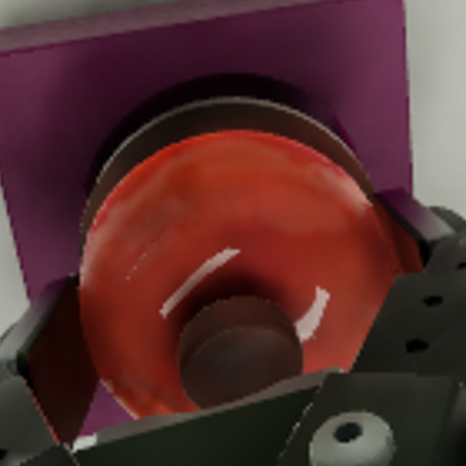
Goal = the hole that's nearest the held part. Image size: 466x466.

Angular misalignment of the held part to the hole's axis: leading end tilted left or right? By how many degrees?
Right, 5 degrees
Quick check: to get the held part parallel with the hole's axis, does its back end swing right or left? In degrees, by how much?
Right, 5 degrees
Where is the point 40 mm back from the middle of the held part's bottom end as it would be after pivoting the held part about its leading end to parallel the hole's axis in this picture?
[269, 369]
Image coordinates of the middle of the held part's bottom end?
[232, 243]
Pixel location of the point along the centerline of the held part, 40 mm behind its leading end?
[242, 344]
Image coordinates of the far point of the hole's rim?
[260, 321]
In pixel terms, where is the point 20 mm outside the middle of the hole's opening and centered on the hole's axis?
[239, 252]
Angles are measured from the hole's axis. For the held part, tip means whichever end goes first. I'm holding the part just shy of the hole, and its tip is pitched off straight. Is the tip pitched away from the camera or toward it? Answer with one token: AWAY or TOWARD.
AWAY
